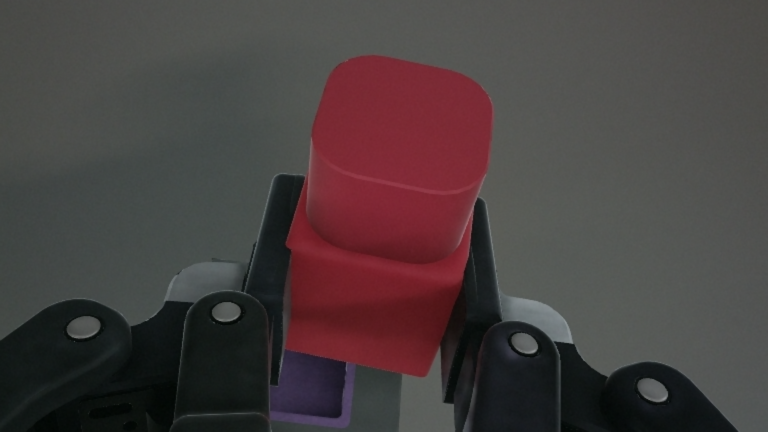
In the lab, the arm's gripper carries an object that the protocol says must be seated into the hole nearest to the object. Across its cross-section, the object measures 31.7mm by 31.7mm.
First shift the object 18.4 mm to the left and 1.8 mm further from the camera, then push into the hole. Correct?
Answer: No. Twist the object 5 deg anticlockwise, as seen from its back end. Then make that move, and push it straight in.

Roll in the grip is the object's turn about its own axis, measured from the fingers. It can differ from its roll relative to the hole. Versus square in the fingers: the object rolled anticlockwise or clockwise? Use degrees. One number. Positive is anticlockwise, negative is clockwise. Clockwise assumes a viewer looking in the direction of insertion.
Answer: -6
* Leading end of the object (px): (366, 300)
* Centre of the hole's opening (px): (284, 349)
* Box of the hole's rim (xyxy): [206, 287, 354, 419]
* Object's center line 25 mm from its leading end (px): (380, 235)
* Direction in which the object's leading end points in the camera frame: [-0.13, 0.60, 0.79]
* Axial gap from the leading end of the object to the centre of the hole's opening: 32.7 mm
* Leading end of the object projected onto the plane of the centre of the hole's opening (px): (354, 362)
